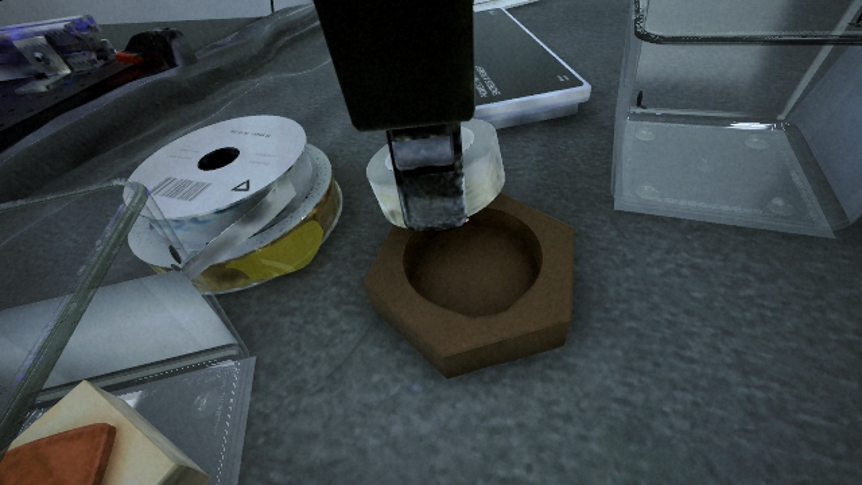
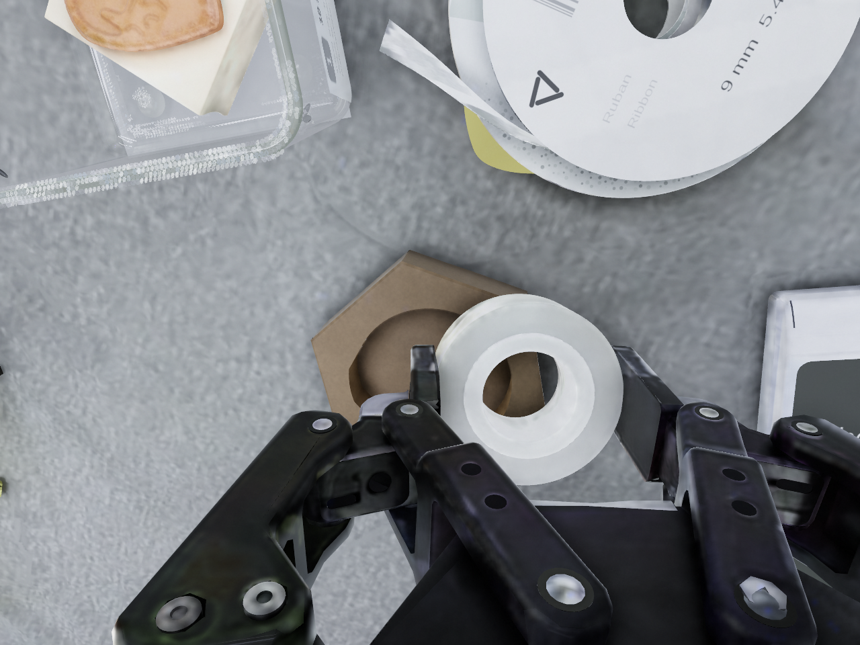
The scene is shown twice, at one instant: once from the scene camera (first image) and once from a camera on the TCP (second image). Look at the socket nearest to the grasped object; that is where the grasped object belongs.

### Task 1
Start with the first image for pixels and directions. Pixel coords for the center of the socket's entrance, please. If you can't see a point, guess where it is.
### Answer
(471, 254)
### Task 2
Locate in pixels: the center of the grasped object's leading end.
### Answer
(442, 191)
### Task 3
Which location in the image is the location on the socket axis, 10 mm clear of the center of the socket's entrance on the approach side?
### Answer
(470, 236)
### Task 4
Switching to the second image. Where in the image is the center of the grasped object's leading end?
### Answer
(513, 377)
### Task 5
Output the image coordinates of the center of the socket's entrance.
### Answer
(428, 382)
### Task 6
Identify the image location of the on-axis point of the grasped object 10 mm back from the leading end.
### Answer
(519, 387)
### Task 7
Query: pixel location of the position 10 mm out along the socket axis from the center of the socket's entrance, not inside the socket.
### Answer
(425, 396)
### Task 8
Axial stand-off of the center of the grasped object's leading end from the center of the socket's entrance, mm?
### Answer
10.5 mm
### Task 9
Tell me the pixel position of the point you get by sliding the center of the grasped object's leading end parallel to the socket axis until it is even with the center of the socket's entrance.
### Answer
(512, 364)
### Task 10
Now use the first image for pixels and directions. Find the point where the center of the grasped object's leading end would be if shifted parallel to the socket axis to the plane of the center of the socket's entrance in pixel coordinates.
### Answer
(444, 209)
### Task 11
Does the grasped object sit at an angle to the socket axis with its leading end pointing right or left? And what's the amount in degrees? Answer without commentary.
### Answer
10 degrees right
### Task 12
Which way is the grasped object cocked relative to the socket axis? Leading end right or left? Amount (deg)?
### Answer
10 degrees right
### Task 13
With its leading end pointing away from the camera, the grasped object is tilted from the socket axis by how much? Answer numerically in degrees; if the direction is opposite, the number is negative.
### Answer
-9
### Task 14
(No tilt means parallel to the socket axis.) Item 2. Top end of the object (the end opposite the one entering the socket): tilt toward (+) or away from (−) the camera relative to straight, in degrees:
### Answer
-9°
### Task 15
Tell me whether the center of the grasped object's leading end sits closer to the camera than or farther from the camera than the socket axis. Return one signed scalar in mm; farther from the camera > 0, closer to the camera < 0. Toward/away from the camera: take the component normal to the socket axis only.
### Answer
27.7
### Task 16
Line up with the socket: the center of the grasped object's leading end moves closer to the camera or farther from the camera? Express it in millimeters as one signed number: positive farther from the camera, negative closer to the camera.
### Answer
-27.7
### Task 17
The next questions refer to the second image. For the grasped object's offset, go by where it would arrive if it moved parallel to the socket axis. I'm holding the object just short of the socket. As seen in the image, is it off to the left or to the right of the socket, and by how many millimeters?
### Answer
To the right, 27.0 mm
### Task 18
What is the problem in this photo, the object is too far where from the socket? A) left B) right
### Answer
B
